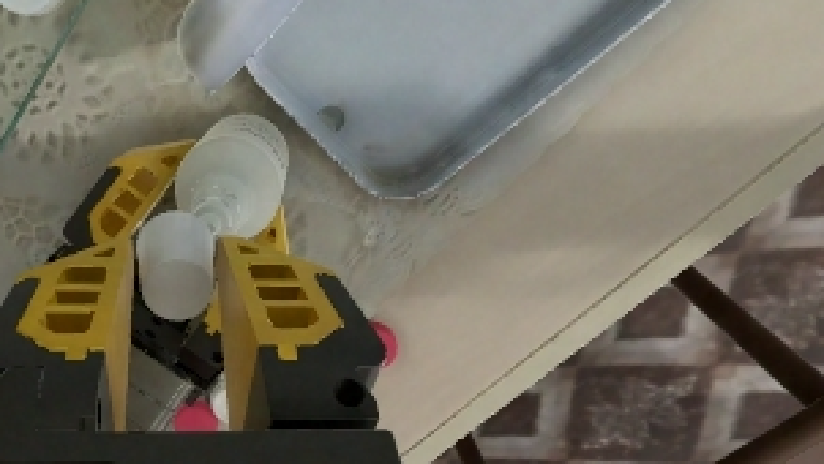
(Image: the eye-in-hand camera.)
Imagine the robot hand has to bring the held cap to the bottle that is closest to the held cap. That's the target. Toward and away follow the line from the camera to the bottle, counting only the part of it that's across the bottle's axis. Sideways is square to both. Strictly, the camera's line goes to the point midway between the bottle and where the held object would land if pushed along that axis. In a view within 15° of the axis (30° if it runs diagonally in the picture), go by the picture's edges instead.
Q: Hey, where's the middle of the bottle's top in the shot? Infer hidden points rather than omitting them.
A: (207, 229)
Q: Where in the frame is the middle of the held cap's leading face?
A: (175, 246)
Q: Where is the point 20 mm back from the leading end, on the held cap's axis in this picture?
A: (176, 274)
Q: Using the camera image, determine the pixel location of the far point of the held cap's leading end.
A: (159, 277)
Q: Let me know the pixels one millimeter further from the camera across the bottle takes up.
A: 2.8
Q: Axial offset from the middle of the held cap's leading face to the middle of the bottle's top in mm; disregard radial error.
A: Unclear at this size: probably 7 to 29 mm. A closer look would help.
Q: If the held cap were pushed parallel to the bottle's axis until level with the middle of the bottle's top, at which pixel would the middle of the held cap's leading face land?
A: (183, 232)
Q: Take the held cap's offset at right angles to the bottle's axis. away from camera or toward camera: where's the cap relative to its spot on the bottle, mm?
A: away from camera, 5.1 mm
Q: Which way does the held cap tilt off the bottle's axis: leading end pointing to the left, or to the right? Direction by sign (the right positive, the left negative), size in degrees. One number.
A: -13
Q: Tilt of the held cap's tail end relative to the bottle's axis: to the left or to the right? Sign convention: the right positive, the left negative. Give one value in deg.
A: 13
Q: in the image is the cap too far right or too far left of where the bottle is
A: too far left
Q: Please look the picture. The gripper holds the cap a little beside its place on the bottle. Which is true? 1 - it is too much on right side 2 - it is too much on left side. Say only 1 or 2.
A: 2
